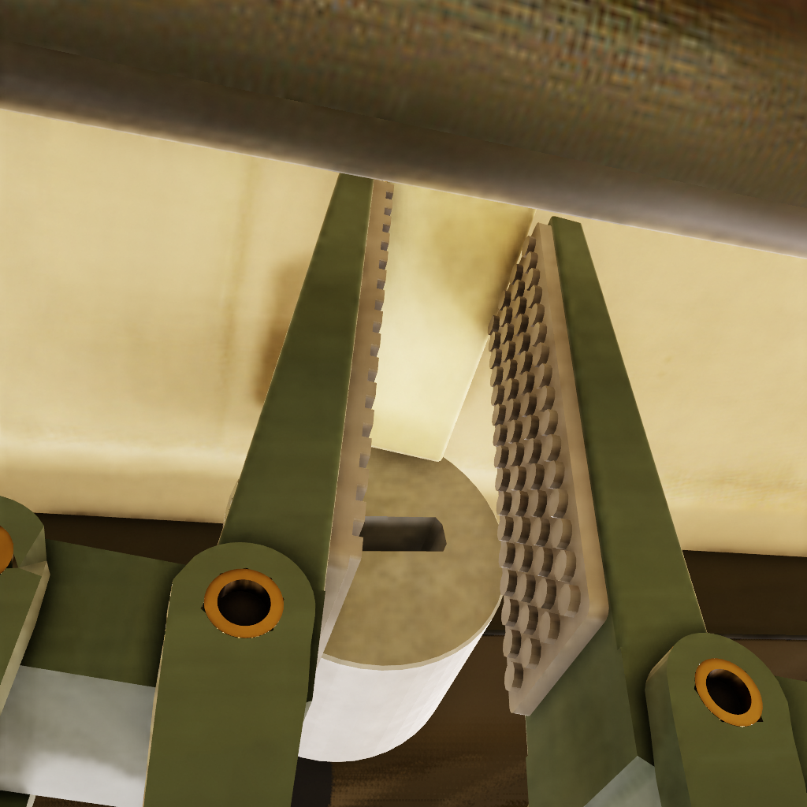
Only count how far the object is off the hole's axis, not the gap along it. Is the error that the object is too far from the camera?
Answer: Yes

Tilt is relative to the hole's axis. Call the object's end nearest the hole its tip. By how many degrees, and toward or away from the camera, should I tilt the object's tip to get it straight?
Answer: 10 degrees, away from the camera.

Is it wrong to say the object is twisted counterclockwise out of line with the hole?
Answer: Yes
